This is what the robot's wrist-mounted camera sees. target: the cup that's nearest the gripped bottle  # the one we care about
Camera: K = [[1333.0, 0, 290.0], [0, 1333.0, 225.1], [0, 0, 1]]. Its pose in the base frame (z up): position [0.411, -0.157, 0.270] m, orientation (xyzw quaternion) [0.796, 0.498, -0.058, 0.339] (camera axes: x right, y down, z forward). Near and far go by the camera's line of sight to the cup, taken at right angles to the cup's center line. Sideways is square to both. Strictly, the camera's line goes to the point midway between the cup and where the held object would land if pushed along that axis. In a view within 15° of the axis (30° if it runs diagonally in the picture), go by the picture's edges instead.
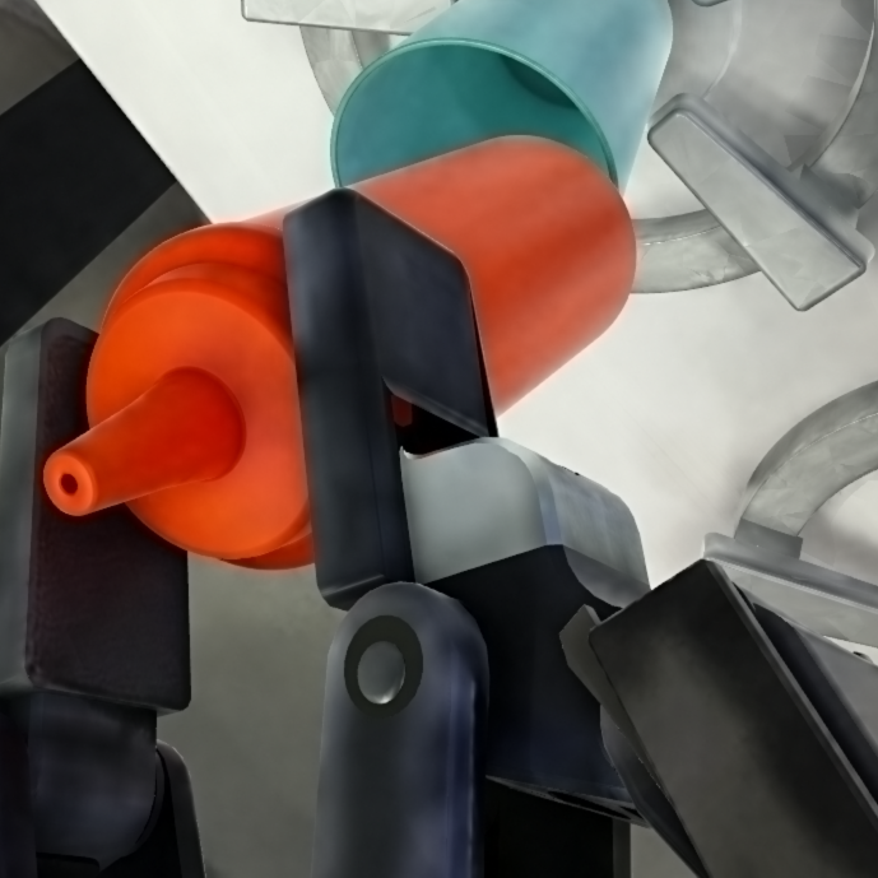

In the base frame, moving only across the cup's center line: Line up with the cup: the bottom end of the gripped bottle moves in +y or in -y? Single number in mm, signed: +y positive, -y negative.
-8.3
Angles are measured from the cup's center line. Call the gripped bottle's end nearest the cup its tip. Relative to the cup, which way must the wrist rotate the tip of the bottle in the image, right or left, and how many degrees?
Left, 12 degrees
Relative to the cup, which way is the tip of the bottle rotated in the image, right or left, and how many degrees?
Right, 12 degrees
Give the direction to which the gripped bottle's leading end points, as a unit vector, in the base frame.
[0.32, -0.10, -0.94]
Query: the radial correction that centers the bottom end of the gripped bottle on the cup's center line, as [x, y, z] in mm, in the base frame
[-10.5, -8.3, 0.0]
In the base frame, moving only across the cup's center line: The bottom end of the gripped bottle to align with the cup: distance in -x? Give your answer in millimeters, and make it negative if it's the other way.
10.5
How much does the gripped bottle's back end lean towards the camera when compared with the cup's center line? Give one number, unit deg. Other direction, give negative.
15
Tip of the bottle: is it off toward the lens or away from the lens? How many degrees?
Away from the lens, 15°
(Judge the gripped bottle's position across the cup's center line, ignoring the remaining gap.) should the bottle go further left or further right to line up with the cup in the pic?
further left
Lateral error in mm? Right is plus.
13.3 mm
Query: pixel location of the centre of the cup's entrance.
[467, 179]
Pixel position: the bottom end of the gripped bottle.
[525, 247]
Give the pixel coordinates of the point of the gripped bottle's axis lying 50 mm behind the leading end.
[388, 319]
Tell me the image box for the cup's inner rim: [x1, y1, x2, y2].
[336, 44, 610, 302]
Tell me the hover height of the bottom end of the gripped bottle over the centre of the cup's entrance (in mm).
8.7 mm
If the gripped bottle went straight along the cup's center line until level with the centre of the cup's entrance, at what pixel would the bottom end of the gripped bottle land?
[541, 220]
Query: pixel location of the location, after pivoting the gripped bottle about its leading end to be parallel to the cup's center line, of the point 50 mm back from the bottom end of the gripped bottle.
[407, 444]
